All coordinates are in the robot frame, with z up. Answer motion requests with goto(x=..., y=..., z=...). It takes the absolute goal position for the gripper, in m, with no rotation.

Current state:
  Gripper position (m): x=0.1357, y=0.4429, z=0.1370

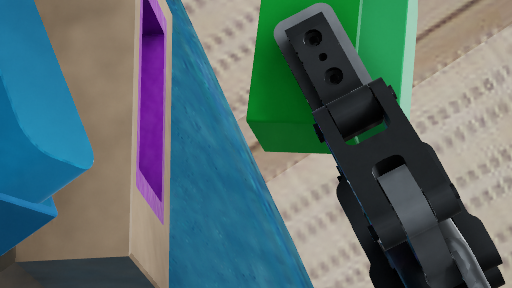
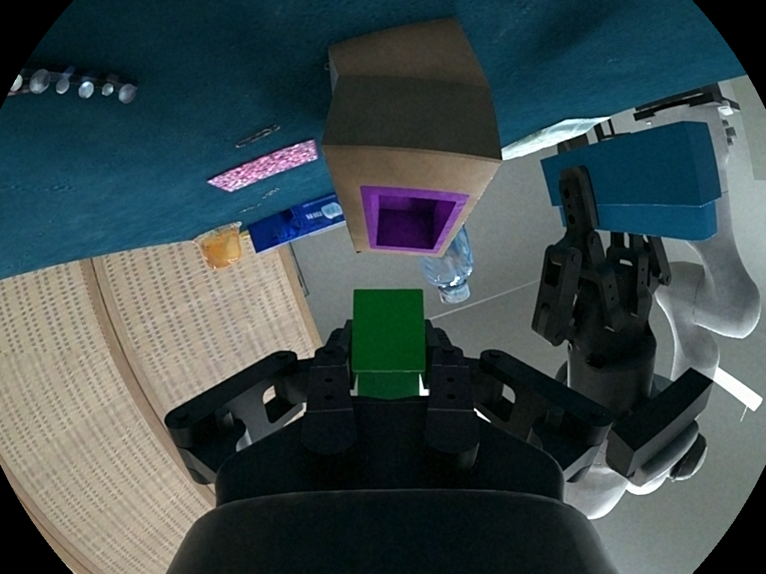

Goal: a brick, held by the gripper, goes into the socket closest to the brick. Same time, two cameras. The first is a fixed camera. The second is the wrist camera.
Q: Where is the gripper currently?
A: x=0.1357, y=0.4429, z=0.1370
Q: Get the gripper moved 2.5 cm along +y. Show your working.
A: Now at x=0.1357, y=0.4429, z=0.1370
Move by x=0.0000, y=0.0250, z=0.0000
x: 0.1357 + 0.0000 = 0.1357
y: 0.4429 + 0.0250 = 0.4679
z: 0.1370 + 0.0000 = 0.1370
=> goto(x=0.1357, y=0.4679, z=0.1370)
